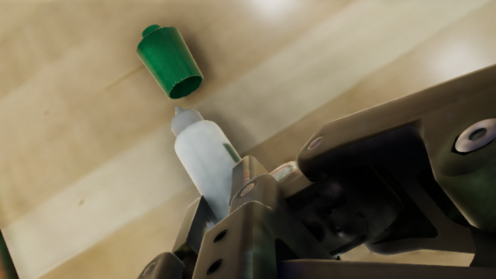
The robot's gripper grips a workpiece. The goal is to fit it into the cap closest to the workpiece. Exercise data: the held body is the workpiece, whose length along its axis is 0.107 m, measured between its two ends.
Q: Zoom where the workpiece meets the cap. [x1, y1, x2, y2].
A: [90, 60, 250, 220]
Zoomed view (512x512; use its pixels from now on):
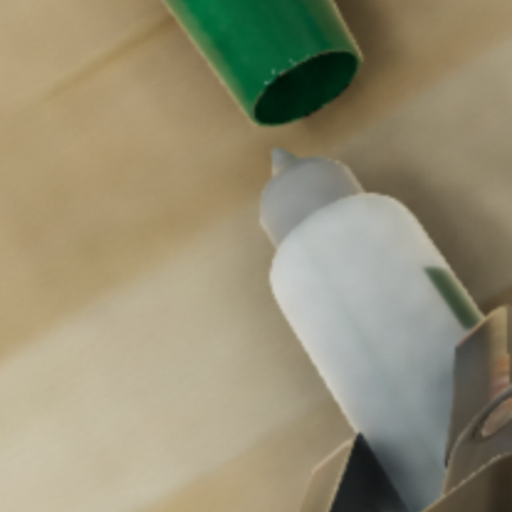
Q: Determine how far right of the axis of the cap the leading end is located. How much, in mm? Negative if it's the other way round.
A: -6.7
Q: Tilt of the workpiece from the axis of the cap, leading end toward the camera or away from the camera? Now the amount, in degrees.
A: away, 13.8°
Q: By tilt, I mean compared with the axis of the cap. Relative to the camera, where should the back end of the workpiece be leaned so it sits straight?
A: Away from the camera
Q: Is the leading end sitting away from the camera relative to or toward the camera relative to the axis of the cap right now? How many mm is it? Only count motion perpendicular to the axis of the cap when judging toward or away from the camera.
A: away, 0.3 mm
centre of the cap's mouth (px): (306, 88)
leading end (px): (275, 150)
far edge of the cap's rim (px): (317, 109)
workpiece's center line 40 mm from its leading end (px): (448, 418)
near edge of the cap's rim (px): (294, 66)
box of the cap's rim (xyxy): [254, 50, 357, 124]
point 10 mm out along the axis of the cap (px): (349, 157)
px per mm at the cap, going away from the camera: 3.5
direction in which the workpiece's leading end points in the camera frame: [-0.52, -0.72, 0.47]
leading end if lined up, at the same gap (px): (325, 119)
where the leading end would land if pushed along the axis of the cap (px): (256, 119)
